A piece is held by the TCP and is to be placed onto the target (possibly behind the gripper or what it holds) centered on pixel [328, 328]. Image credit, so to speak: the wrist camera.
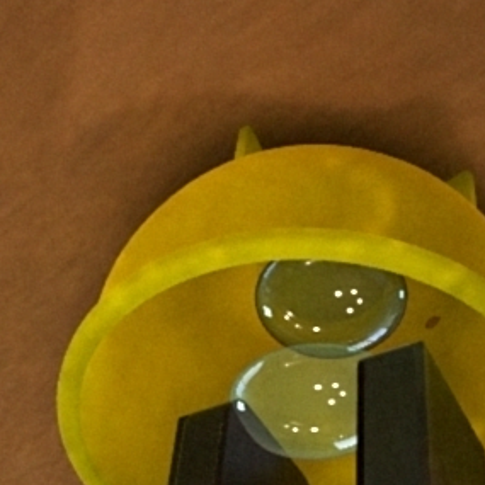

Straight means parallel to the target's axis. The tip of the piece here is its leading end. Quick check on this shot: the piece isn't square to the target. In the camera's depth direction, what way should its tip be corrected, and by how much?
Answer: Away from the camera, 11°
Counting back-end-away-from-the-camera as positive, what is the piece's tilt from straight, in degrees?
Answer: 11 degrees
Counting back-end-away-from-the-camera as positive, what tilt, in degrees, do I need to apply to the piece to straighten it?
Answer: -11 degrees
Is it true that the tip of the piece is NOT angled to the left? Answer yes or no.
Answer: no
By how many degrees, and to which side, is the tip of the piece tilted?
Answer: 5° to the left
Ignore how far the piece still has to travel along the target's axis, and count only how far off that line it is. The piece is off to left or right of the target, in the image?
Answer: Left
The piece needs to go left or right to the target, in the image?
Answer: Right
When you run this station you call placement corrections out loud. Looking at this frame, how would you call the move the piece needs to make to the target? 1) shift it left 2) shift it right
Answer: 2
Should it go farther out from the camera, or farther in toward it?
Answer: Farther out from the camera, 4.3 mm.
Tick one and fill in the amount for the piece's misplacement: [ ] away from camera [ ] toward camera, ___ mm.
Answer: Toward camera, 4.3 mm
